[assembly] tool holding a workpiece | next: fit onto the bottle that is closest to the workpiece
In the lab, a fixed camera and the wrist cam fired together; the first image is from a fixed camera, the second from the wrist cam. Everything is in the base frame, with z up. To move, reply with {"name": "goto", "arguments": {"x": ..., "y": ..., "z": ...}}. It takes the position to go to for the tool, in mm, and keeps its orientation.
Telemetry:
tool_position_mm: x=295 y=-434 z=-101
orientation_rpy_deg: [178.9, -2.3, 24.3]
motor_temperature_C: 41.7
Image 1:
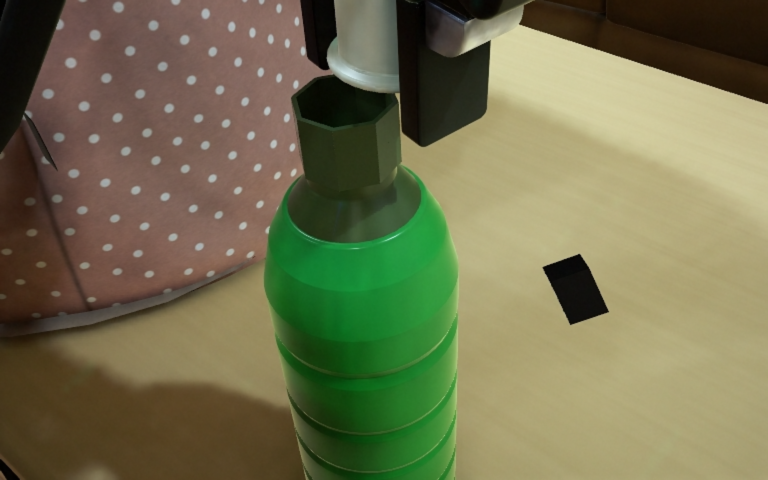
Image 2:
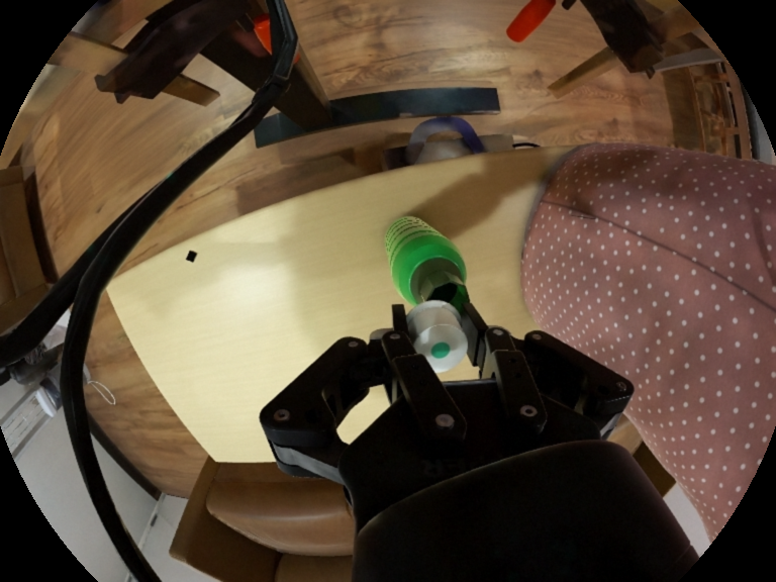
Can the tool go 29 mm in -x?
{"name": "goto", "arguments": {"x": 266, "y": -434, "z": -101}}
